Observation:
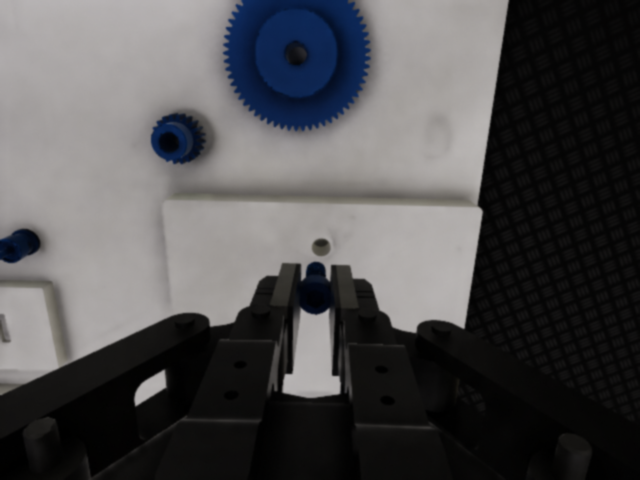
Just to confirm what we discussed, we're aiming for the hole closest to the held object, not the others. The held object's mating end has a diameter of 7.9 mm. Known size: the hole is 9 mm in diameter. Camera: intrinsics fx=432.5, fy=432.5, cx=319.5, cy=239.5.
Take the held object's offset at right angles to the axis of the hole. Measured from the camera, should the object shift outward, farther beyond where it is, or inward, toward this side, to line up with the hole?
Outward

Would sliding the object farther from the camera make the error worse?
No

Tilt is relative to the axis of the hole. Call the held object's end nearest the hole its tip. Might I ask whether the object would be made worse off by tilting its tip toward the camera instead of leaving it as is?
No

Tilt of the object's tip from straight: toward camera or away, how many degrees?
Away, 2°

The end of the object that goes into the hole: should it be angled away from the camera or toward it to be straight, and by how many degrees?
Toward the camera, 2°

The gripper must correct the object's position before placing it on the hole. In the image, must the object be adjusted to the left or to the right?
To the right

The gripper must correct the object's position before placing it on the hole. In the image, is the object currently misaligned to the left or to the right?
To the left

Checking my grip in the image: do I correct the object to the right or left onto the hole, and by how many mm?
Right, 2.6 mm
